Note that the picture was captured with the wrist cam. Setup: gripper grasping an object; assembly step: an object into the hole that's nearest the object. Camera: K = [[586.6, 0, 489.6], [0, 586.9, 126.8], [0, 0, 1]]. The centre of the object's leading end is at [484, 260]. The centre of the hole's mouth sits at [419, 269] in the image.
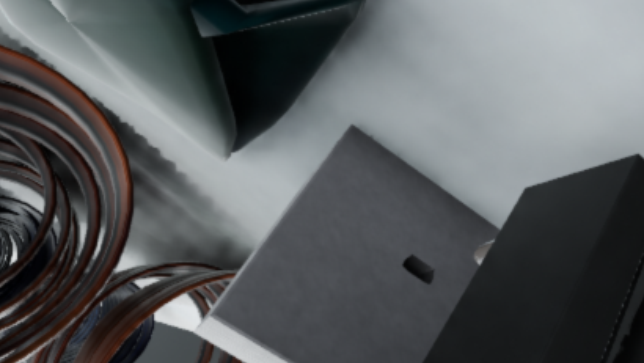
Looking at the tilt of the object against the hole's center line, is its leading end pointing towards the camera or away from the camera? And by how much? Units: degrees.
Can't tell exactly from this view: somewhere between 23 deg towards and 8 deg away. I'd look again from closer, or from another side.
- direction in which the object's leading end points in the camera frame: [-0.55, 0.36, 0.75]
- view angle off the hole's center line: 23 deg
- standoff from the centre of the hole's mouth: 34.7 mm
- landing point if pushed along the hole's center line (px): [423, 281]
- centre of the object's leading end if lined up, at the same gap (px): [479, 245]
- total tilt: 6 deg
